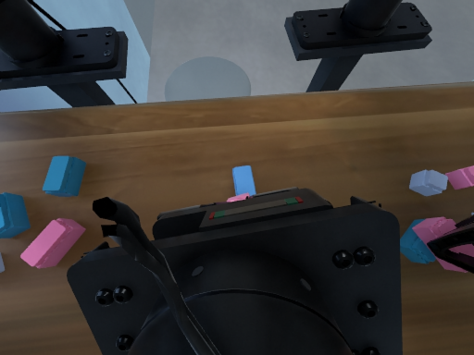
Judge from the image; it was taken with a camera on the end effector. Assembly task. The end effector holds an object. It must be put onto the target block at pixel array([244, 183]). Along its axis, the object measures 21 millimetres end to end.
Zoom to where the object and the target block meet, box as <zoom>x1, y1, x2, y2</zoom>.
<zoom>160, 120, 320, 280</zoom>
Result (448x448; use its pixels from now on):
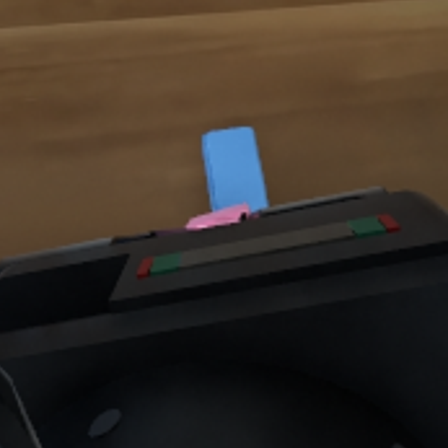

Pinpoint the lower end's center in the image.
(227, 239)

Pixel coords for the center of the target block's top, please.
(237, 176)

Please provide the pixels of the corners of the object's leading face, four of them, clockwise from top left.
(189, 219), (247, 201), (265, 260), (207, 277)

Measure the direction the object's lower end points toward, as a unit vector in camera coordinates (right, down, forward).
[0.06, -0.05, 1.00]

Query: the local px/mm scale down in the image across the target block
2.7

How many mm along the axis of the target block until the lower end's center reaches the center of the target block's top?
Unclear from this far: about 4 to 23 mm. A closer look would help.

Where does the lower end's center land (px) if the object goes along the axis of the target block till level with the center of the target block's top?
(226, 244)

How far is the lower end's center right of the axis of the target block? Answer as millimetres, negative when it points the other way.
-4

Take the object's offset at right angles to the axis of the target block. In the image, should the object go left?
No

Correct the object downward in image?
No

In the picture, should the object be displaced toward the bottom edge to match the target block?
No

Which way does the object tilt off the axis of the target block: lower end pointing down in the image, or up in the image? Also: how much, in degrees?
Can't tell exactly from this view: somewhere between 28° up and 9° down. I'd look again from closer, or from another side.

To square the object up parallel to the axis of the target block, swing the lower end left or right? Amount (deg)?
Unclear from this view: somewhere between 35° left and 2° right. I'd look again from closer, or from another side.

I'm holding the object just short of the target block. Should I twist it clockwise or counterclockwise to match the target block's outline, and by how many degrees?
Clockwise, 8 degrees.

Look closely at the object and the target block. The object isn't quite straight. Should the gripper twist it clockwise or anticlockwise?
clockwise
